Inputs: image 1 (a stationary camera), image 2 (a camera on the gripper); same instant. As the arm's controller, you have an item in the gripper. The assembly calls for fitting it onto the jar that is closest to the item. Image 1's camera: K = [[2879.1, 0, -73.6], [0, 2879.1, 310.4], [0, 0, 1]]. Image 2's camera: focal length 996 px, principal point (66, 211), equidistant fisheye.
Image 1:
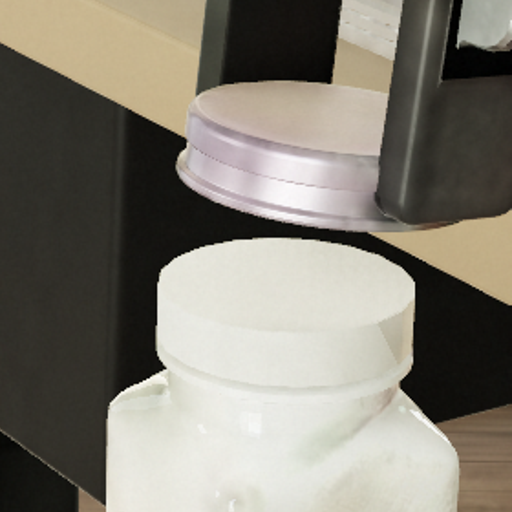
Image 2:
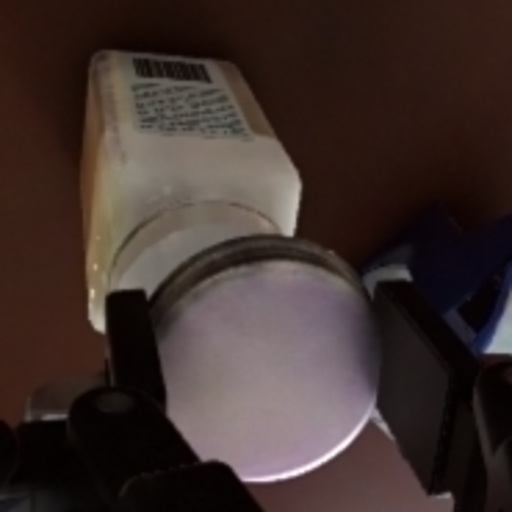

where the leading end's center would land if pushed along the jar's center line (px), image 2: (240, 302)
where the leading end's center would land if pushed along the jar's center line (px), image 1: (320, 292)
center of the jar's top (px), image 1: (286, 283)
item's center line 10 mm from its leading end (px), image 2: (266, 377)
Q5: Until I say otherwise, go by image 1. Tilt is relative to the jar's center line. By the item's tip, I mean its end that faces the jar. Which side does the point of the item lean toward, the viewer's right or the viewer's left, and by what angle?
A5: The viewer's left, 4°
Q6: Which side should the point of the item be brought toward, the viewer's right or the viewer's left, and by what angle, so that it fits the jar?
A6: The viewer's right, 4°
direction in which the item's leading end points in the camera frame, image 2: [-0.01, -0.33, 0.94]
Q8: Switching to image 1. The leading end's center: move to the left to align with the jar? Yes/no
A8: yes
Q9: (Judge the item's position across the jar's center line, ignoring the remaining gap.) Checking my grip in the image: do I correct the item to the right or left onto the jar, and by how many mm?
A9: Left, 5 mm
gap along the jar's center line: 17 mm
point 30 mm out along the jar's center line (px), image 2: (237, 407)
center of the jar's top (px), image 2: (211, 314)
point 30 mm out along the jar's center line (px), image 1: (294, 93)
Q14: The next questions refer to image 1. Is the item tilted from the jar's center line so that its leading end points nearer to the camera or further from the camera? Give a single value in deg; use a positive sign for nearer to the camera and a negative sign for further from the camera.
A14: 4
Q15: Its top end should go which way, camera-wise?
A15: Toward the camera.
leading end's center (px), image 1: (325, 187)
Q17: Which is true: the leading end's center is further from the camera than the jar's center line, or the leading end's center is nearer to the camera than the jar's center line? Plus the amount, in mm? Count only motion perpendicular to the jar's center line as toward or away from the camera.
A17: 3 mm nearer
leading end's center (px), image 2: (256, 350)
